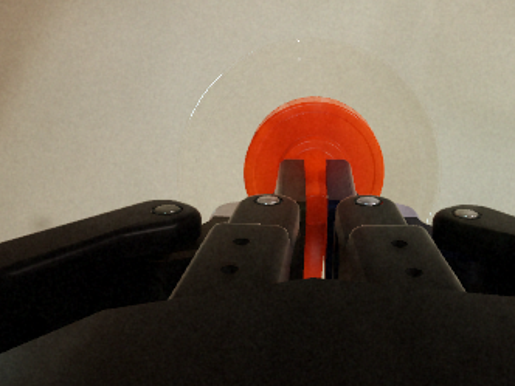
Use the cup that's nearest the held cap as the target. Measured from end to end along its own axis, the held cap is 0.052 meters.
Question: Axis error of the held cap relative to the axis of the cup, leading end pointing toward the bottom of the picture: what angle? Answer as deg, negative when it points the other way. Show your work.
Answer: Leading end at [314, 166]
50 mm back along its center line: [315, 212]
If it were straight, that would be at [315, 134]
The difference has a component of 76.1 px toward the bottom of the picture
At about 4.43 px/mm, that's 76.1 / 4.43 = 17.2 mm
Its top leans asin(17.2 / 50) = 20° that way, so its leading end points toward the top of the picture
=> -20
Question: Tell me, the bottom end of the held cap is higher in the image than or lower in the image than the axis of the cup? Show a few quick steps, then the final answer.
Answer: Leading end at [314, 166], cup at [310, 160]
Gap along the axis ≈ 23.3 mm
Pushed straight in, it lands at [313, 176]
Its miss has a component of 16.0 px toward the bottom of the picture
Scale that way ≈ 2.92 px/mm
Offset = 16.0 / 2.92 = 5.5 mm
=> lower
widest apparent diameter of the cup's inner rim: 258 px
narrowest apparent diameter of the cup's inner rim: 252 px
